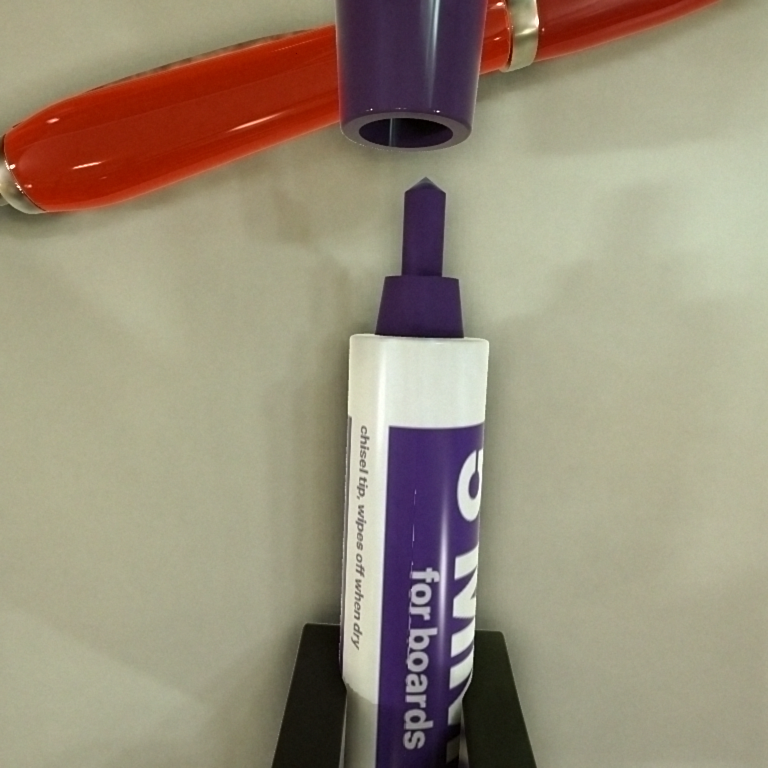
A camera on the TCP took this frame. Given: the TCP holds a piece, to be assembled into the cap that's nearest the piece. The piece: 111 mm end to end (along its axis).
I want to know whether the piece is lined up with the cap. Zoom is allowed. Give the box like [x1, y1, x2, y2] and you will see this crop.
[220, 0, 650, 430]
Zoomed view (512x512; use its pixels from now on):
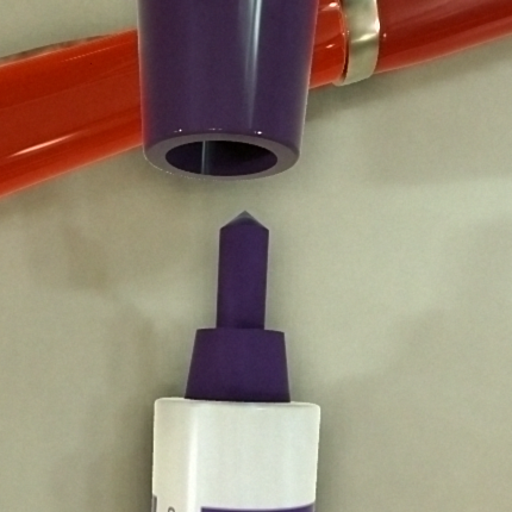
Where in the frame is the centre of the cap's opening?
(221, 159)
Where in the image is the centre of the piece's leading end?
(245, 210)
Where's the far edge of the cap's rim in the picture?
(221, 176)
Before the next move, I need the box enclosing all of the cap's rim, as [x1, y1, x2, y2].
[165, 140, 277, 176]
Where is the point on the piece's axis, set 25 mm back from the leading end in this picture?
(234, 458)
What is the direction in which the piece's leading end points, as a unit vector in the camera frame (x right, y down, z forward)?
[0.04, -0.99, -0.11]
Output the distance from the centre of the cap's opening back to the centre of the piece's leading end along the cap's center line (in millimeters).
4.9 mm
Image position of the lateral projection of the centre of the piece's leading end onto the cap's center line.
(219, 210)
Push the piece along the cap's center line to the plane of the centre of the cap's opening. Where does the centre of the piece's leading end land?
(247, 159)
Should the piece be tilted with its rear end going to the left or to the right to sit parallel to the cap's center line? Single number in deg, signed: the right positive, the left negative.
0
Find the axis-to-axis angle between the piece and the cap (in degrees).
0°
